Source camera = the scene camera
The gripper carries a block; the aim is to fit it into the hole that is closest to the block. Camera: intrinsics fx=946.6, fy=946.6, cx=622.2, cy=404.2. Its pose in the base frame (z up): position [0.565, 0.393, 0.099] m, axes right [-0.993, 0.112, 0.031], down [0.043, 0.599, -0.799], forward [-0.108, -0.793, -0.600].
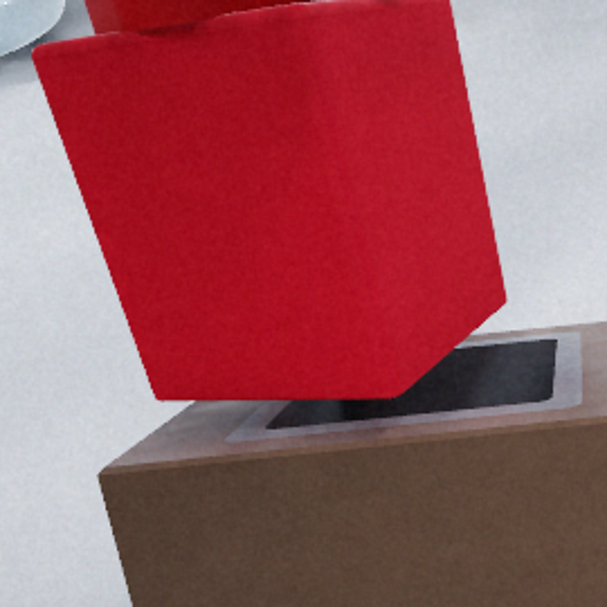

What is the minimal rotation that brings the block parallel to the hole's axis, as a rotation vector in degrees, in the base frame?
[7, -3, -2]
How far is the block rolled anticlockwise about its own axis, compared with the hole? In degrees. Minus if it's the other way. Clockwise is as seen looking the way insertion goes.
-19
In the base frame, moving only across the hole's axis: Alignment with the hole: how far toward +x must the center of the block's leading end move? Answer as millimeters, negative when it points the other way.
-8.9
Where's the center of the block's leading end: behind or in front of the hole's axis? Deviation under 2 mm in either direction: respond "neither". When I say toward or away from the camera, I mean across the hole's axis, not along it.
neither
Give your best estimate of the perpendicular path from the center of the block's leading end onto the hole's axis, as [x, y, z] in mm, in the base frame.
[-8.9, -2.5, -0.2]
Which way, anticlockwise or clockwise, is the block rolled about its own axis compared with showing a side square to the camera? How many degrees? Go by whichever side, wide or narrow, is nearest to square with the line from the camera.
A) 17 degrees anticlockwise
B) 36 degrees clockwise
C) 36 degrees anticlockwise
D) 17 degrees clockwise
B
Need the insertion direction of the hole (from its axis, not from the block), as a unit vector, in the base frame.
[-0.08, 0.35, -0.93]
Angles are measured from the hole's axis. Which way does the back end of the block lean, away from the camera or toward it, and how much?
Toward the camera, 6 degrees.
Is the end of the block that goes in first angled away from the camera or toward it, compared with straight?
away
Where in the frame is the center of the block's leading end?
(344, 347)
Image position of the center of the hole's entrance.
(428, 378)
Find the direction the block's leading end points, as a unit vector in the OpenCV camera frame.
[0.13, 0.91, 0.40]
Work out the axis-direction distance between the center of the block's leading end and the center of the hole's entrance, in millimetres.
5.5
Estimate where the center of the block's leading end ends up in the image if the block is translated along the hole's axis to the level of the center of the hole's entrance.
(352, 391)
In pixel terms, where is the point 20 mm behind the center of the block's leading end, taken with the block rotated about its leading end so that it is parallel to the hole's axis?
(313, 175)
